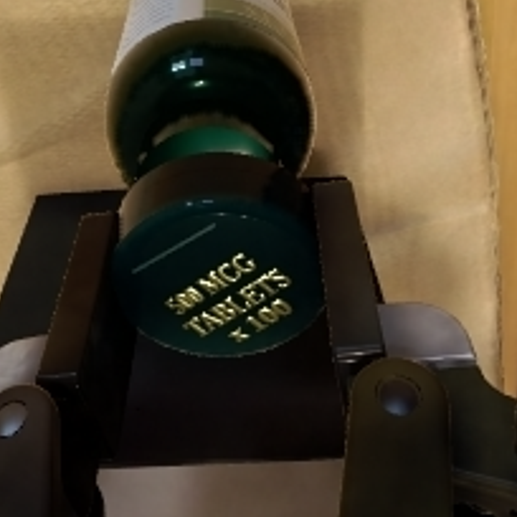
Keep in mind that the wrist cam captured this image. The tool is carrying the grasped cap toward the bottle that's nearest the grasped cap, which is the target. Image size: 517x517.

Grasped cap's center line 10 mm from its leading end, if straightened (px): (220, 268)
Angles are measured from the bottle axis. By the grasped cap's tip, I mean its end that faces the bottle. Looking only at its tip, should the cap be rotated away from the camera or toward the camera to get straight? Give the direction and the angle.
Away from the camera, 4°
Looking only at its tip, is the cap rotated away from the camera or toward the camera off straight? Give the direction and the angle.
Toward the camera, 4°
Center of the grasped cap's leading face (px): (219, 231)
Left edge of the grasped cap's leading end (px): (117, 231)
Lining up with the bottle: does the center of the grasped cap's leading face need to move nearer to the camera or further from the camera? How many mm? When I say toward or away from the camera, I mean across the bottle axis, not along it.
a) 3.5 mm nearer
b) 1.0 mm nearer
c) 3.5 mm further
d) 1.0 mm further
a
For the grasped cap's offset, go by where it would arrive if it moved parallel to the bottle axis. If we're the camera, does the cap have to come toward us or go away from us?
toward us
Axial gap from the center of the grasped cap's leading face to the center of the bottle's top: 8.0 mm
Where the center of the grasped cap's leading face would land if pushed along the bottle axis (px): (218, 205)
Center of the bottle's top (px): (209, 191)
